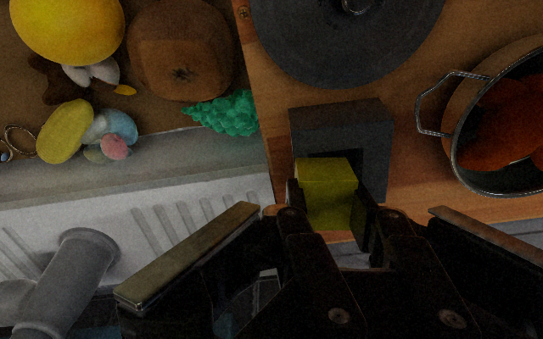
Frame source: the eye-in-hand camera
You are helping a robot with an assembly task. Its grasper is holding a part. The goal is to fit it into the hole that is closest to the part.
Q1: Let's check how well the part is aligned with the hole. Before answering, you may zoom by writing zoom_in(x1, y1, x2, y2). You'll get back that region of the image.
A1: zoom_in(270, 90, 420, 240)
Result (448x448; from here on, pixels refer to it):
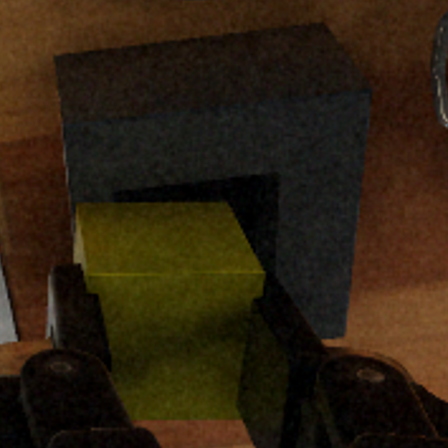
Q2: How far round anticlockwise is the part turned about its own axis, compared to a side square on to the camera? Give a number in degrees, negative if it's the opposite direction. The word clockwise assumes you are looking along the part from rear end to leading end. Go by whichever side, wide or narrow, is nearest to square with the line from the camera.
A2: -18
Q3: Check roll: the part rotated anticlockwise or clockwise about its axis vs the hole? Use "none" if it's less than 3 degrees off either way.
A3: clockwise
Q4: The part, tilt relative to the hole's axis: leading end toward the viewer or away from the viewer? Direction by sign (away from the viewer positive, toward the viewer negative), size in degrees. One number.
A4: 9
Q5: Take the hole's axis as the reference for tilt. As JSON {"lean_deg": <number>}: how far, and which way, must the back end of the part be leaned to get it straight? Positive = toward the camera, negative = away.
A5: {"lean_deg": -9}
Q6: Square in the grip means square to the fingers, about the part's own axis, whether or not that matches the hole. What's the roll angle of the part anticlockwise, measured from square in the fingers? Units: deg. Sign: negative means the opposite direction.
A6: 2
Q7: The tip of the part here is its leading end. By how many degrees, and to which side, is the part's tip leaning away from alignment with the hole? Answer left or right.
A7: 2 degrees, left
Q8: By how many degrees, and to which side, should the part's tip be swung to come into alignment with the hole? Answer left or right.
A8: 2 degrees, right
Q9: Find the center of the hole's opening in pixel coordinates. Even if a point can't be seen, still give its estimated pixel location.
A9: [196, 250]
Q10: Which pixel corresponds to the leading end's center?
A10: [147, 270]
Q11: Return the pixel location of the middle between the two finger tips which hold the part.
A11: [158, 309]
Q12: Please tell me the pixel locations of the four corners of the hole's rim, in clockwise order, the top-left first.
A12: [112, 191], [280, 172], [273, 303], [121, 319]
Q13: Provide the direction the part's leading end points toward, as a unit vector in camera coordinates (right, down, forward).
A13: [0.00, -0.45, 0.89]
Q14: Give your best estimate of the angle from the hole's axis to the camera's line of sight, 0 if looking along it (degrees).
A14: 38 degrees
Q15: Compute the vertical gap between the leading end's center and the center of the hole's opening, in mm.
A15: 3 mm
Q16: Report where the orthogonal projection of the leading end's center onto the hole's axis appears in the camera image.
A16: [199, 259]
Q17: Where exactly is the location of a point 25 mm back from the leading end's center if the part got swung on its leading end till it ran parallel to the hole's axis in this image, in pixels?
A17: [166, 357]
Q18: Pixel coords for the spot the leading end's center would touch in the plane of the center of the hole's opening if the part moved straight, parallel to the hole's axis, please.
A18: [145, 261]
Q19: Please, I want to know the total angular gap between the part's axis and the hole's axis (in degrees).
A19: 9 degrees
